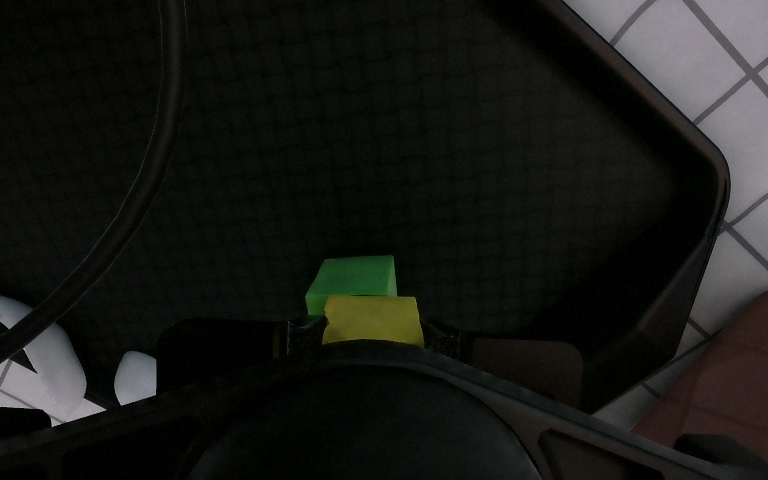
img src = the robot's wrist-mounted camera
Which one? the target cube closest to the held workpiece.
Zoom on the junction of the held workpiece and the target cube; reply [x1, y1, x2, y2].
[240, 220, 500, 480]
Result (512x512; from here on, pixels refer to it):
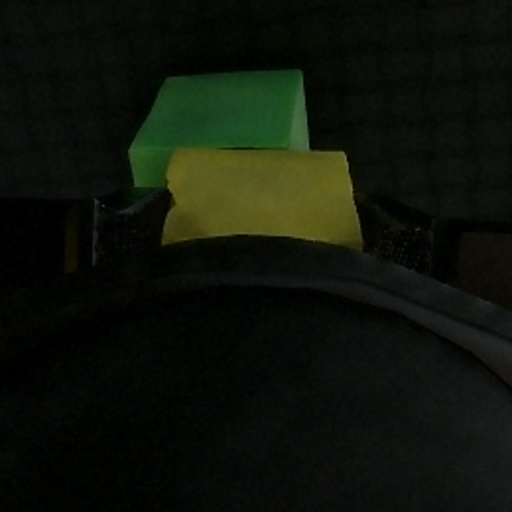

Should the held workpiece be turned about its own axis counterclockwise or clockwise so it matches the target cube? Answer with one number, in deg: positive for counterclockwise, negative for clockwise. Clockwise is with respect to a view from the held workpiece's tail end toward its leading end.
7.2

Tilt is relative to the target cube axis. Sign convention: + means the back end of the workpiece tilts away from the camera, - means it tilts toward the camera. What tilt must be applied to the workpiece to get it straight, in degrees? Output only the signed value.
+9.6

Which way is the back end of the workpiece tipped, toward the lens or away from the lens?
Toward the lens

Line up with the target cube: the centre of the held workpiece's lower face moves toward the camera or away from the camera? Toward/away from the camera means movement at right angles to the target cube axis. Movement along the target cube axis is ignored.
Away

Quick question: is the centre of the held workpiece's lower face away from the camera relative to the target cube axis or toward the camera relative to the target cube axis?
Toward

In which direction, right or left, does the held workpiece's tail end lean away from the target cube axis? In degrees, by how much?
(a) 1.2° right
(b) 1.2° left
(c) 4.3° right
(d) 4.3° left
c

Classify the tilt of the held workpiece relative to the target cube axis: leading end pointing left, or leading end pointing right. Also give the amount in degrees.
Left, 4.3°

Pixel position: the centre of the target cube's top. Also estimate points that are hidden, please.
(216, 215)

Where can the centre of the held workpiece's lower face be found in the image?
(258, 220)

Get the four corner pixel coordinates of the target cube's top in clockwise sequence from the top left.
(125, 151), (288, 146), (302, 276), (151, 277)

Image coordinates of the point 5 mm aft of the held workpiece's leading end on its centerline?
(258, 232)

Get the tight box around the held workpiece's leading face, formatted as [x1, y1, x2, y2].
[174, 144, 346, 290]

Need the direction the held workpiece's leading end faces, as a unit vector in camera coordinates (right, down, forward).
[-0.02, -0.28, 0.96]

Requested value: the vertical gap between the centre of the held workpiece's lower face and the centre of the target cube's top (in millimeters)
4 mm

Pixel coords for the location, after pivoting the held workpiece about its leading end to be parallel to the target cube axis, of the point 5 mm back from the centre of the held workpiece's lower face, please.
(255, 235)

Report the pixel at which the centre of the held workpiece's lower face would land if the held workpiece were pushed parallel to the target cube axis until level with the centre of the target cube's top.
(260, 208)
